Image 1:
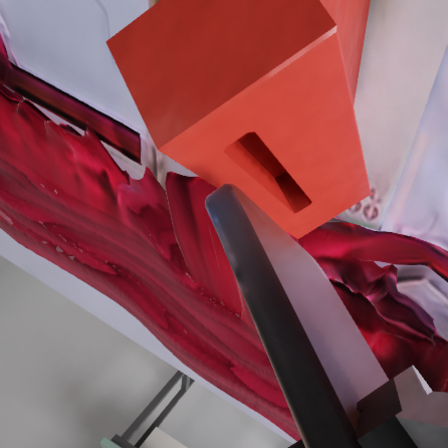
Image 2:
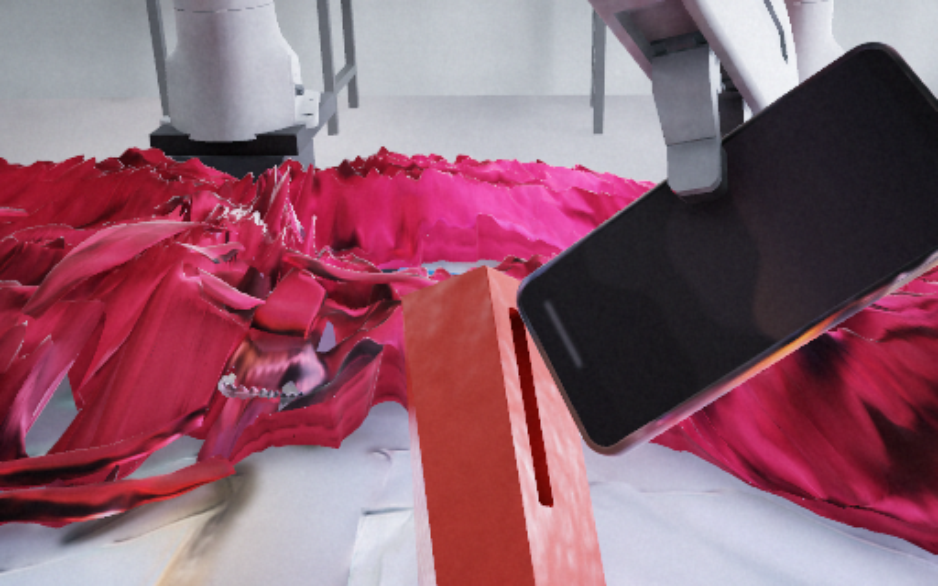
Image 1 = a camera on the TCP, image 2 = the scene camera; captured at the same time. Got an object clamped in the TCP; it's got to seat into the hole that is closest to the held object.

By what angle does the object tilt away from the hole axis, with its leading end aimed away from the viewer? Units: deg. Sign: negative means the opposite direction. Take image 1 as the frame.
18
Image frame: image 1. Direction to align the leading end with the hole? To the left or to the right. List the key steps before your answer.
Leading end at (270, 232), hole at (279, 183)
Gap along the axis ≈ 18.3 mm
Pushed straight in, it lands at (250, 196)
Its miss has a component of 31.1 px to the left
Scale that way ≈ 2.36 px/mm
Offset = 31.1 / 2.36 = 13.2 mm
Answer: Right
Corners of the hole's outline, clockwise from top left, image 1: (221, 150), (252, 129), (313, 202), (294, 214)
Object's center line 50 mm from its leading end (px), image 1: (328, 337)
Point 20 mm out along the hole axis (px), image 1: (301, 222)
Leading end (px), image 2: (553, 376)
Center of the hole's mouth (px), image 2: (530, 404)
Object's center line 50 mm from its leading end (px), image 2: (665, 303)
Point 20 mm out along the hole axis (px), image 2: (575, 391)
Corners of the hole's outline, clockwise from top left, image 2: (507, 305), (522, 311), (554, 507), (539, 505)
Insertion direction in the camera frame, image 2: [-0.82, 0.30, 0.48]
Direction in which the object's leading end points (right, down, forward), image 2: [-0.79, 0.55, 0.28]
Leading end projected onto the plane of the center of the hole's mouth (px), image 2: (512, 388)
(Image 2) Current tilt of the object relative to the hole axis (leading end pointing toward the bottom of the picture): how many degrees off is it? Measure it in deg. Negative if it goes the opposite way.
16
